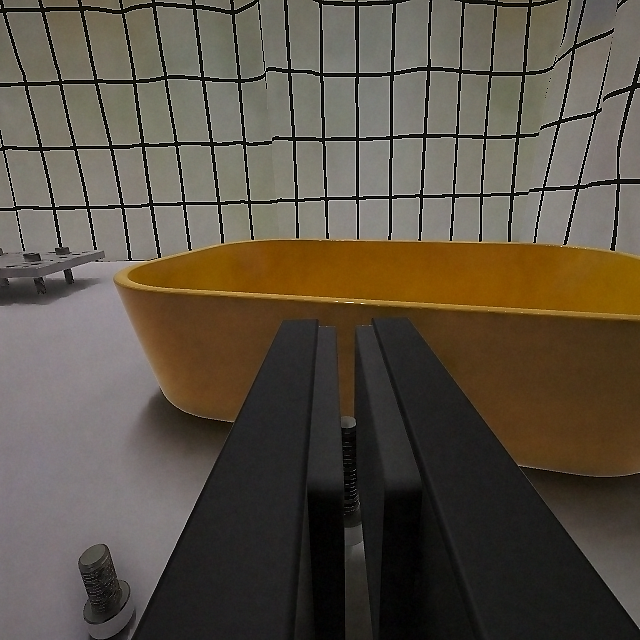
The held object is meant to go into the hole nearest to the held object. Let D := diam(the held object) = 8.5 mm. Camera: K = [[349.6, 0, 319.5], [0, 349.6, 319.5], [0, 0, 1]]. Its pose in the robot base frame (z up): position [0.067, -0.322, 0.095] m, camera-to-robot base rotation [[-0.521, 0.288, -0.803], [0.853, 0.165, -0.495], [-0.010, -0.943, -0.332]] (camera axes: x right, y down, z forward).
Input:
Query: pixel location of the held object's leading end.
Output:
(347, 528)

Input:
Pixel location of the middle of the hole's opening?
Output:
(329, 544)

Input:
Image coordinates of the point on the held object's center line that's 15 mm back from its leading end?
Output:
(347, 470)

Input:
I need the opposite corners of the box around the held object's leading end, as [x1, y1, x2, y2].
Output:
[327, 511, 368, 547]

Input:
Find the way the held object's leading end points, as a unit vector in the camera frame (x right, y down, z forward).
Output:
[0.03, 0.95, 0.32]

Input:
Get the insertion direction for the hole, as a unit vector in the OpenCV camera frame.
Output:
[0.01, 0.94, 0.33]

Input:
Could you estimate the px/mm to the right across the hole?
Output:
4.5

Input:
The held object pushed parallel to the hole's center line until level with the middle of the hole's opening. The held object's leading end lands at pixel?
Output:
(346, 558)

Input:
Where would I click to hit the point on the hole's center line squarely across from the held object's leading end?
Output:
(329, 515)

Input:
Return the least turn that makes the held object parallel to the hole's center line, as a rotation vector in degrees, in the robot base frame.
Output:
[-1, 0, 0]

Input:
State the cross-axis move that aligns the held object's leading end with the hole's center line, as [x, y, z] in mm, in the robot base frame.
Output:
[-0.8, -4.7, 0.0]

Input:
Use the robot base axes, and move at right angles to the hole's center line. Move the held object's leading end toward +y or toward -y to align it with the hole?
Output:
-y

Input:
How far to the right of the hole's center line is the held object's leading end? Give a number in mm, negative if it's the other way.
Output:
4

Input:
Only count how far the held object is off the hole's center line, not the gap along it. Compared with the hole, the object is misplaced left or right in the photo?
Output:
Right

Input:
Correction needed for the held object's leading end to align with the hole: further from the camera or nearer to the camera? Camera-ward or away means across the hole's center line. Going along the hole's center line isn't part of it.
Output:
further

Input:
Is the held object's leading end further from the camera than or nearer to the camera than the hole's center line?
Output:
nearer
